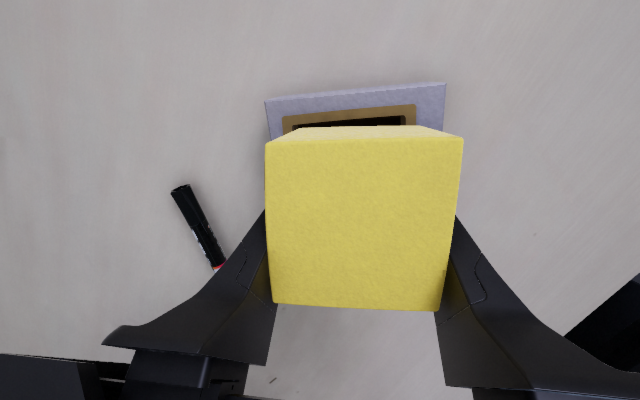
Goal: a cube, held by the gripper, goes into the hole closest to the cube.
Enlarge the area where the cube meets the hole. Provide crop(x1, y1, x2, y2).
crop(300, 40, 540, 280)
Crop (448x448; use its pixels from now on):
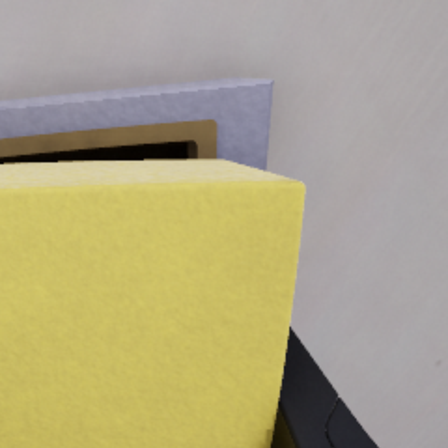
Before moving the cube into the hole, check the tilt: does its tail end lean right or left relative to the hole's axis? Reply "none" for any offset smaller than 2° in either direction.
none
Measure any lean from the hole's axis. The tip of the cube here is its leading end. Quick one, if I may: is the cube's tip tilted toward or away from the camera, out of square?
Away
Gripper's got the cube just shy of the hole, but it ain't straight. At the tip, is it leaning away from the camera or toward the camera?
Away
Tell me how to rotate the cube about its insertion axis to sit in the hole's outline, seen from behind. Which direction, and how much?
Counterclockwise, 3 degrees
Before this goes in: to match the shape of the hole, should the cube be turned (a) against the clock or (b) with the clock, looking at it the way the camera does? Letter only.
a
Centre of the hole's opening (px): [92, 250]
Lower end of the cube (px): [105, 271]
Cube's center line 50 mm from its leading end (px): [105, 343]
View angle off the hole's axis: 19°
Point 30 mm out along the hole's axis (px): [90, 287]
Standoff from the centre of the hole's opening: 16.7 mm
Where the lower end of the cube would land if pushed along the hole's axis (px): [104, 252]
